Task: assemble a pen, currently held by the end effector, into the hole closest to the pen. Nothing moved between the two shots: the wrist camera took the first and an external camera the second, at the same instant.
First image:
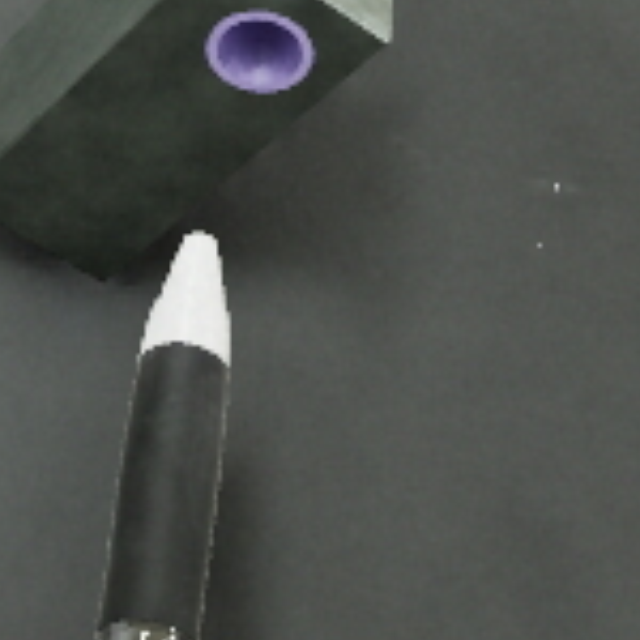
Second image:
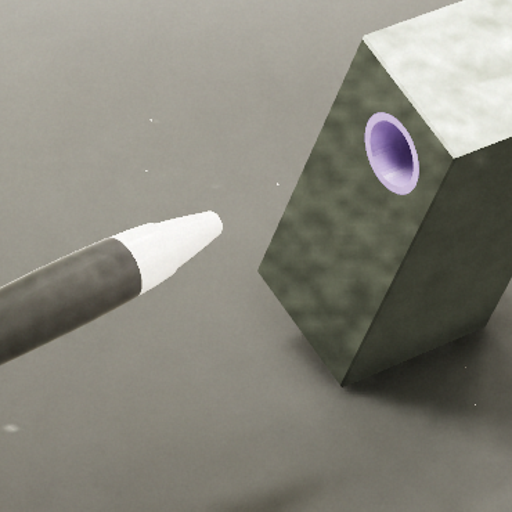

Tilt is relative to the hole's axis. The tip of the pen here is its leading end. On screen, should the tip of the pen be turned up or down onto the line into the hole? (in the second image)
down
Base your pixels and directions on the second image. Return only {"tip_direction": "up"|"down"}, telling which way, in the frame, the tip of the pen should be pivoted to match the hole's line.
{"tip_direction": "down"}
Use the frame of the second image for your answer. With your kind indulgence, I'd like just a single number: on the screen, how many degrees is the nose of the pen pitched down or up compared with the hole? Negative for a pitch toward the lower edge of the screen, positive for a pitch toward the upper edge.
+5°
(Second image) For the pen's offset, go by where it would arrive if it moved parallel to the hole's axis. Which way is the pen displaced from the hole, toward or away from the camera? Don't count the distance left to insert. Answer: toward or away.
away
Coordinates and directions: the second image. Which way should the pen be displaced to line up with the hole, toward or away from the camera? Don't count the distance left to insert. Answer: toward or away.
toward
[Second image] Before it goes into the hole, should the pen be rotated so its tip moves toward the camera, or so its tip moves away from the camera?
It should be rotated so its tip moves away from the camera.
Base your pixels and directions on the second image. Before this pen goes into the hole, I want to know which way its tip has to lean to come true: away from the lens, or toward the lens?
Away from the lens
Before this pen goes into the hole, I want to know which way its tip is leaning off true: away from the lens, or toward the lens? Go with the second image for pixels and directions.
Toward the lens
